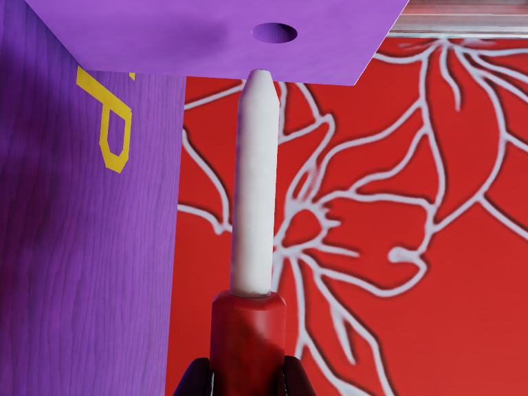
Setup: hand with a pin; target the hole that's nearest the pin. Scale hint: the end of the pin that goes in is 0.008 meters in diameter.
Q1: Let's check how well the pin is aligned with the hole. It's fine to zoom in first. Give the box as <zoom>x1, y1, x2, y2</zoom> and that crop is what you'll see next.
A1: <zoom>150, 0, 450, 300</zoom>
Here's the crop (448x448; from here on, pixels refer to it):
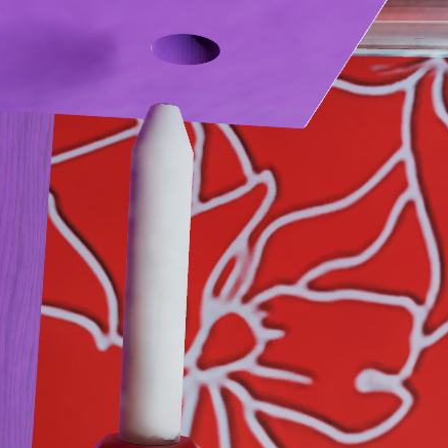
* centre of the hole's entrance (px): (185, 50)
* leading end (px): (164, 105)
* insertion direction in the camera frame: [0.05, -0.99, 0.12]
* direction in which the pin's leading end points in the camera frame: [0.05, -1.00, -0.01]
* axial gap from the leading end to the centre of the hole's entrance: 9.5 mm
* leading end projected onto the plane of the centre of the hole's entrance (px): (168, 35)

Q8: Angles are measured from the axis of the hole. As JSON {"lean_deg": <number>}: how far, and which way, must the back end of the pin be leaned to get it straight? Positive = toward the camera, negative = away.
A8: {"lean_deg": 7.0}

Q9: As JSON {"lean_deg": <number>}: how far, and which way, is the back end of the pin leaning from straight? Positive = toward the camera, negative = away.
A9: {"lean_deg": -7.0}

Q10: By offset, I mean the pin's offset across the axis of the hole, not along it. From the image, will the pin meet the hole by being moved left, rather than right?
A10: No

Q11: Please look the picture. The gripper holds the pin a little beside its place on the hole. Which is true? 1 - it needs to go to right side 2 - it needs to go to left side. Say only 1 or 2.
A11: 1

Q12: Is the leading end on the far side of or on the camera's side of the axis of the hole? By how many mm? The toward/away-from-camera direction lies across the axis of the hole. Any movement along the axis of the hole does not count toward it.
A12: 4.1 mm to the camera's side

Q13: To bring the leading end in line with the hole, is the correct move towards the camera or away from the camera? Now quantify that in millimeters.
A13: 4.1 mm away
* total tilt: 7.0°
